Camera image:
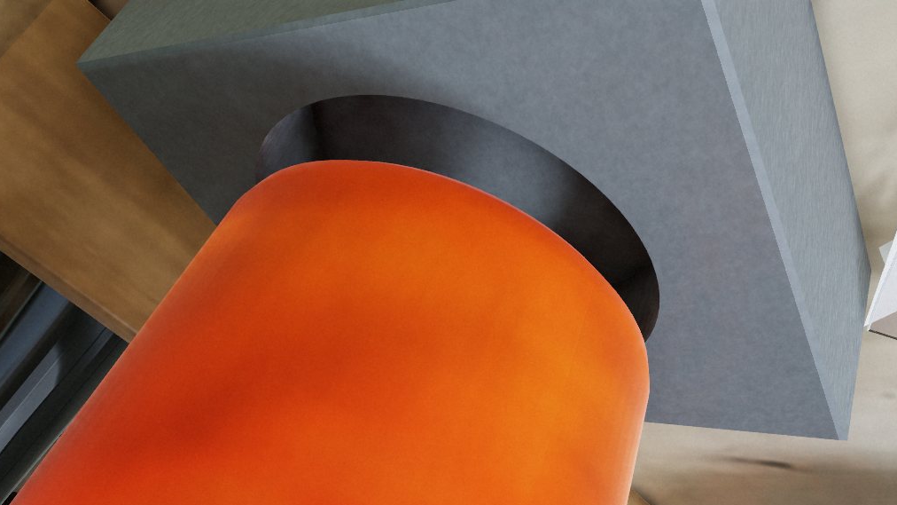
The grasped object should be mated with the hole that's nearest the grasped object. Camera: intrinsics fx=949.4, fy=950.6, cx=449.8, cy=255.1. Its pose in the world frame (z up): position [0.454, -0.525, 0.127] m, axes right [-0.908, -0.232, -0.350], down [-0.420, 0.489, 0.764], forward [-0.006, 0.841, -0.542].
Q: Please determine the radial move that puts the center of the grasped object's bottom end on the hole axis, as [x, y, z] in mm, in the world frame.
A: [1.6, 7.4, 0.0]
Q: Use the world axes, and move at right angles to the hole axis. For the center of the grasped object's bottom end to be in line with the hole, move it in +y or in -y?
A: +y
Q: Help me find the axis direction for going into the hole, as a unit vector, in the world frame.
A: [0.00, 0.00, -1.00]
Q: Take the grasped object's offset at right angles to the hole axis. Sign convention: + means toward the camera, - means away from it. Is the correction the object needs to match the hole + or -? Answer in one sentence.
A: The correction is -.
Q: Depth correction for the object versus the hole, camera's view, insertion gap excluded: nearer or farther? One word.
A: farther
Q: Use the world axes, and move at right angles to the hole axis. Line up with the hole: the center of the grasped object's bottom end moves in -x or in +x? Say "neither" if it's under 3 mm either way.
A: neither
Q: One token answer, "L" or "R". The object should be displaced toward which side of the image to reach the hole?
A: L
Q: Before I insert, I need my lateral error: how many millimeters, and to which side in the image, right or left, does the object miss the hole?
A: 1.7 mm, right
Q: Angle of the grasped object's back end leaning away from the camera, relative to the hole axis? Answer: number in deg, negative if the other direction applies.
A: 1
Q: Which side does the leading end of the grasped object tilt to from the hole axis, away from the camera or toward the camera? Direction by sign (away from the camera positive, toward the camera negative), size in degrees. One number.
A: -1
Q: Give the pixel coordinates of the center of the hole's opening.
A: (448, 257)
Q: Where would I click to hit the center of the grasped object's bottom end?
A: (443, 295)
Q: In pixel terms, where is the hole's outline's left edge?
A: (253, 169)
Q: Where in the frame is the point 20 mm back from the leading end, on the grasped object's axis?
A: (390, 411)
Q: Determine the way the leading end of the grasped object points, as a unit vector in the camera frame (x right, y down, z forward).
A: [0.36, -0.77, 0.53]
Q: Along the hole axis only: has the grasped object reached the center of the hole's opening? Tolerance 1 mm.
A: No
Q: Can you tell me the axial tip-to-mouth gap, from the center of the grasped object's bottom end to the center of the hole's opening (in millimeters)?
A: 11.1
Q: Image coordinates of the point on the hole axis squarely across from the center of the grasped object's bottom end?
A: (423, 312)
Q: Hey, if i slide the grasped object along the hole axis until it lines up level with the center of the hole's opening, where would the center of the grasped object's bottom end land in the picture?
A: (469, 238)
